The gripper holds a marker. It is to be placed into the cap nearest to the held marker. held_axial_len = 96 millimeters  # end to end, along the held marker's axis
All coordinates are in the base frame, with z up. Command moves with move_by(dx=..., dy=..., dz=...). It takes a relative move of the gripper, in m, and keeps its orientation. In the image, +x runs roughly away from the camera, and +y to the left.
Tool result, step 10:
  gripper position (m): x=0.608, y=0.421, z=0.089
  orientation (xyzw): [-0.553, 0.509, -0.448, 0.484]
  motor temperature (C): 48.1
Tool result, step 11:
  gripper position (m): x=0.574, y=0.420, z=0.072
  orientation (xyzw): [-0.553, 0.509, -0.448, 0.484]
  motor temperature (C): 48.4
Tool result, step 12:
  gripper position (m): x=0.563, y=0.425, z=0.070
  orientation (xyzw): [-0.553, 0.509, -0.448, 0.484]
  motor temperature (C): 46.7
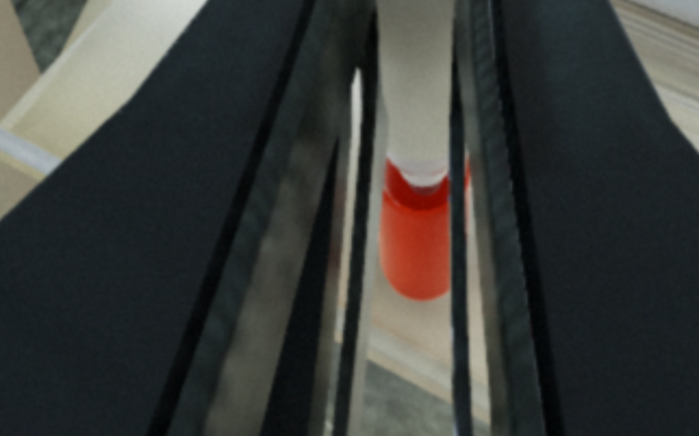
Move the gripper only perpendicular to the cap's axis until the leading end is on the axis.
move_by(dx=0.003, dy=0.001, dz=0.000)
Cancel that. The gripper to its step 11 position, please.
move_by(dx=0.011, dy=-0.005, dz=0.002)
